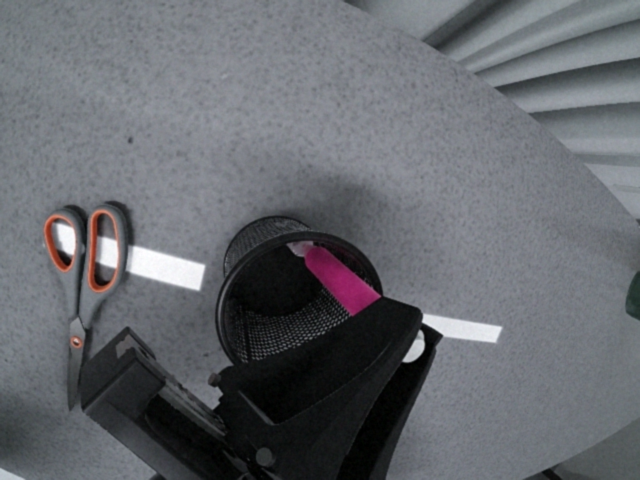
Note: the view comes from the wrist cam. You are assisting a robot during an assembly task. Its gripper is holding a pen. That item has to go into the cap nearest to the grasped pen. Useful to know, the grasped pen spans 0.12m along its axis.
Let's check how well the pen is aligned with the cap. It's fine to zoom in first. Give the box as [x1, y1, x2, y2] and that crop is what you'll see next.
[240, 200, 340, 300]
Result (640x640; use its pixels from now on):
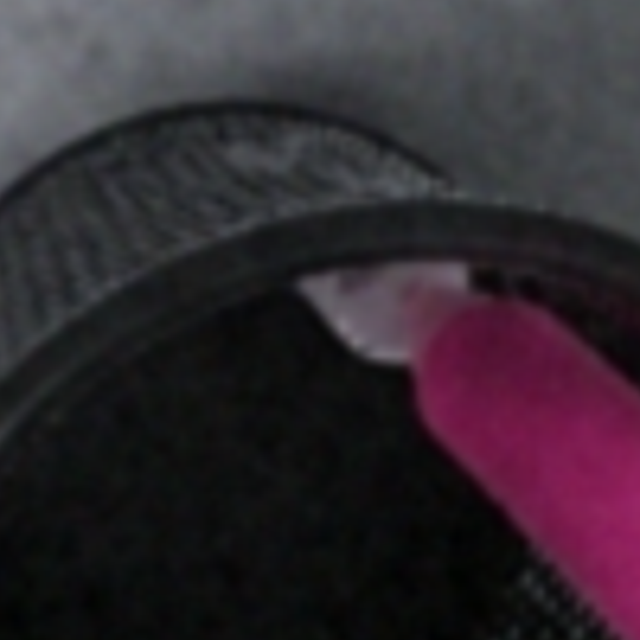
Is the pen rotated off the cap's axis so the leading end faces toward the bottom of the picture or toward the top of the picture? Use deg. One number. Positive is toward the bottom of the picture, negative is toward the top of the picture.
-7.9
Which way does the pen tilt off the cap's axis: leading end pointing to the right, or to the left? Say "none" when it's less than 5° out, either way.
Left
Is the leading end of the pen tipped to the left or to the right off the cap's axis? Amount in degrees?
6.9° left
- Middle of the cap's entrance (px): (402, 288)
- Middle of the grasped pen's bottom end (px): (410, 294)
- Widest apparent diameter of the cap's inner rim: 135 px
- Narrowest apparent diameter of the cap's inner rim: 128 px
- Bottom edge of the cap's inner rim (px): (402, 354)
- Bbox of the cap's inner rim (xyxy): [335, 222, 467, 354]
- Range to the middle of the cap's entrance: 22.6 cm
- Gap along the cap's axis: 4.0 mm
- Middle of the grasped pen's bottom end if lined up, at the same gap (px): (410, 296)
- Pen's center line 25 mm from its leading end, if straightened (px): (471, 351)
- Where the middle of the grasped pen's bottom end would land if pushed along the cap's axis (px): (402, 286)
